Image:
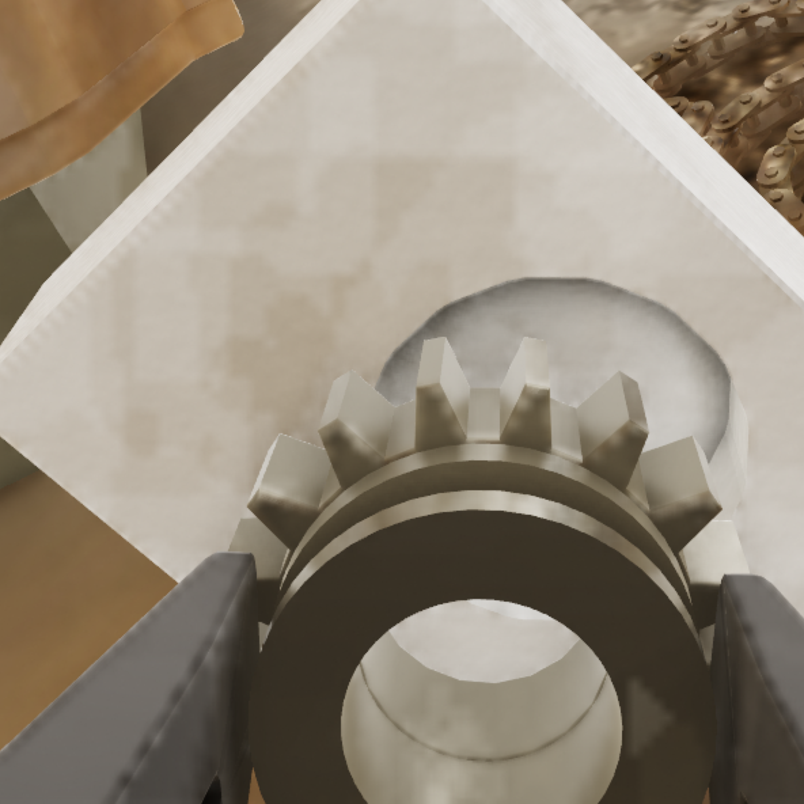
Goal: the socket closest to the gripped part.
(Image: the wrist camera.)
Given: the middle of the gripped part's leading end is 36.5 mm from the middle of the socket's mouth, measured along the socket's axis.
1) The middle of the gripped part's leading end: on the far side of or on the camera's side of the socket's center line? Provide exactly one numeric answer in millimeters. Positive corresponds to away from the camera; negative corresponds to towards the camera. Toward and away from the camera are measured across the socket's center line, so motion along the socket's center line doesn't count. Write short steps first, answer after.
Leading end at (486, 573), socket at (553, 455)
Gap along the axis ≈ 36.5 mm
Pushed straight in, it lands at (491, 360)
Its miss has a component of 94.7 px towards the camera
Scale that way ≈ 8.9 px/mm
Offset = 94.7 / 8.9 = 10.6 mm
Answer: -10.6

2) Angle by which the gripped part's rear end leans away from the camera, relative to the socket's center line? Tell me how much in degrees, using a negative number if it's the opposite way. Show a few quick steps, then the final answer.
If it were straight, the gripped part would be seen about 34° from end-on
It's seen about 26° from end-on
Its rear end leans 34 - 26 = 8° towards the camera, so its leading end points away from the camera
Answer: -8

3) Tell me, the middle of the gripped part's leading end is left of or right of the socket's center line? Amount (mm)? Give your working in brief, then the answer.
Leading end at (486, 573), socket at (553, 455)
Gap along the axis ≈ 36.5 mm
Pushed straight in, it lands at (491, 360)
Its miss has a component of 61.1 px left
Scale that way ≈ 9.93 px/mm
Offset = 61.1 / 9.93 = 6.2 mm
Answer: Left, 6.2 mm

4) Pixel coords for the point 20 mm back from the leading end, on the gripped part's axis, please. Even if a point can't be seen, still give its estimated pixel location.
(481, 713)

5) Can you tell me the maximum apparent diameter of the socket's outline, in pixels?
389 px

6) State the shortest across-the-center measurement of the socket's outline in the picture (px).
343 px

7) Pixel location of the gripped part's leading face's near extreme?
(480, 332)

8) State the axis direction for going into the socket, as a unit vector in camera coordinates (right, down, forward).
[0.03, -0.30, 0.95]

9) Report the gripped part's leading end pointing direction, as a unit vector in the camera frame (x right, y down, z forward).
[0.03, -0.17, 0.99]

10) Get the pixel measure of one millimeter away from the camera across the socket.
8.7

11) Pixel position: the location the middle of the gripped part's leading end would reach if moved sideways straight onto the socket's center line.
(566, 689)

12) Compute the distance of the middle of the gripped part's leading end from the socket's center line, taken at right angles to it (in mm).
12.3 mm
